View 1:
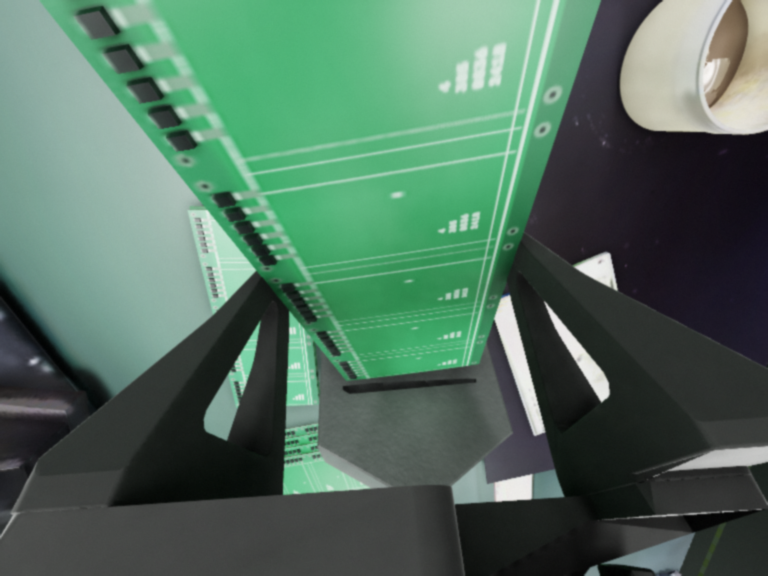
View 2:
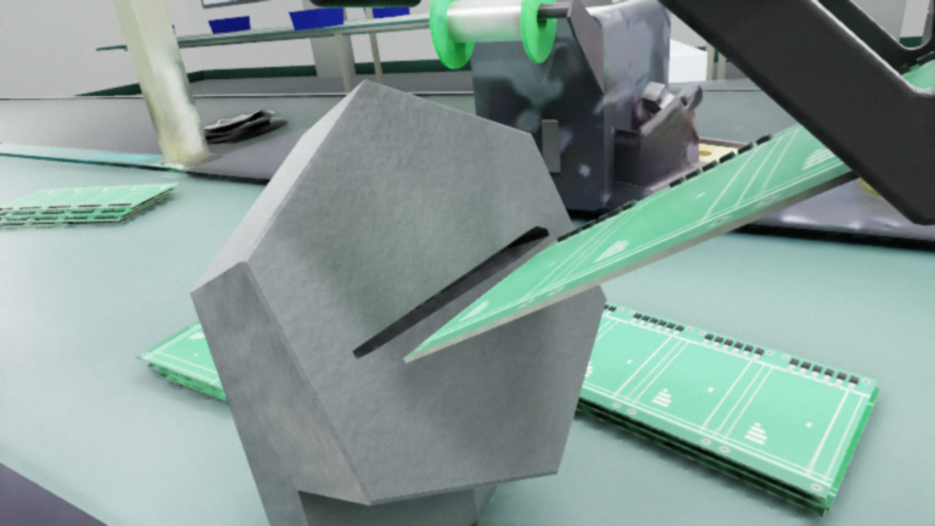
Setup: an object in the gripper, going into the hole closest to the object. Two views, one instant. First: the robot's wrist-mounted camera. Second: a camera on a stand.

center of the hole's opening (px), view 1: x=410, y=384
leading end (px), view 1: x=411, y=371
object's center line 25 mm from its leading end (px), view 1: x=408, y=357
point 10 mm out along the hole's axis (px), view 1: x=412, y=377
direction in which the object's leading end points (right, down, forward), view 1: [0.13, 0.52, 0.84]
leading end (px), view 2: x=493, y=290
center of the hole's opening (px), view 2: x=466, y=284
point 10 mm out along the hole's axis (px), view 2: x=489, y=278
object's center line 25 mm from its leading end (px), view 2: x=564, y=257
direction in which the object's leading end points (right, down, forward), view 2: [-0.68, 0.36, 0.64]
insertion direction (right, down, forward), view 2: [-0.62, 0.20, 0.76]
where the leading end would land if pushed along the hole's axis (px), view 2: x=471, y=296
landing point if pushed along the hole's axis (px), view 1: x=410, y=378
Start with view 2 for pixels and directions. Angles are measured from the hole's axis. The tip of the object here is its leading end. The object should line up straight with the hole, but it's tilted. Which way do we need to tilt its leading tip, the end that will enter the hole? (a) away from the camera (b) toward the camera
a
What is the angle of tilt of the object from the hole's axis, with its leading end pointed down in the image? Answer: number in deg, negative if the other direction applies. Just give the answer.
8
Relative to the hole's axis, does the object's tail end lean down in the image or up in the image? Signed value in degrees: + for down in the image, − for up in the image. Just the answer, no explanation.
-8
